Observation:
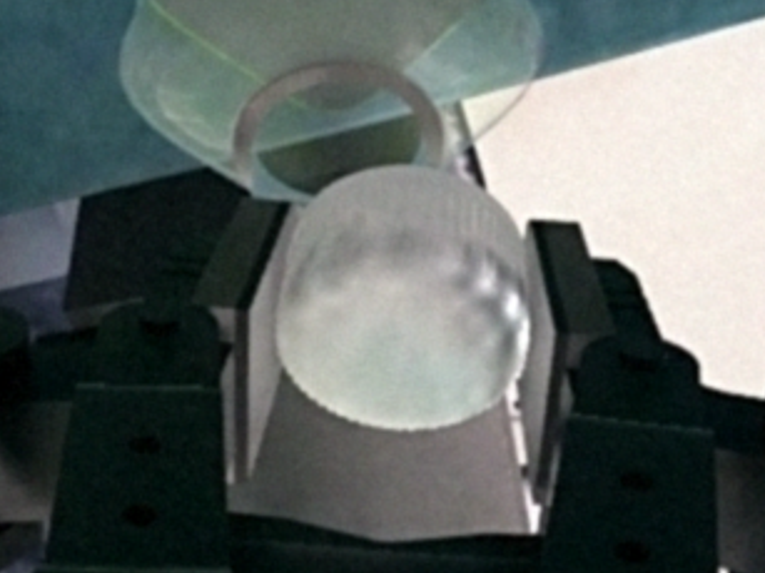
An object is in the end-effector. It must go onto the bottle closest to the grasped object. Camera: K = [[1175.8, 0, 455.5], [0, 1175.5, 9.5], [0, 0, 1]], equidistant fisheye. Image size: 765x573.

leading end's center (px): (407, 260)
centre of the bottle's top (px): (339, 150)
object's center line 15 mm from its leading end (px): (401, 335)
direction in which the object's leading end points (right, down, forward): [0.02, -0.45, 0.89]
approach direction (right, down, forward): [-0.13, -0.56, 0.82]
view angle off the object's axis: 39°
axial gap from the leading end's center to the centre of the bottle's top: 23.5 mm
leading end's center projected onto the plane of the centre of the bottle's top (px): (392, 148)
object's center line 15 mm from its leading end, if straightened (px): (419, 345)
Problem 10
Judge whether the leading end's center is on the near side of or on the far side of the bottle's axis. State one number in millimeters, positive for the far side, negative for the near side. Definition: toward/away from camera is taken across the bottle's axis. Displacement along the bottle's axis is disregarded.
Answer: 0.7
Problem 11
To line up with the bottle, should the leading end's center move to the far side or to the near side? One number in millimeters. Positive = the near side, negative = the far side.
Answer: 0.7
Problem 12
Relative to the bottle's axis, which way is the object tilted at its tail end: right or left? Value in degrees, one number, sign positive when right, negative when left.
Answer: -8
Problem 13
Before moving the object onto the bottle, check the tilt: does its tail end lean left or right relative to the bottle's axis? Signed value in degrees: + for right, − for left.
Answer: -8
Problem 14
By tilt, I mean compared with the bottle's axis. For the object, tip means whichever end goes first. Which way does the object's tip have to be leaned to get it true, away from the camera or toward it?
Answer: Toward
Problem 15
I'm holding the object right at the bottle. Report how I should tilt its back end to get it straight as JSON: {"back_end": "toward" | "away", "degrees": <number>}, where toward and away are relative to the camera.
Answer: {"back_end": "away", "degrees": 8}
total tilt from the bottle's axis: 11°
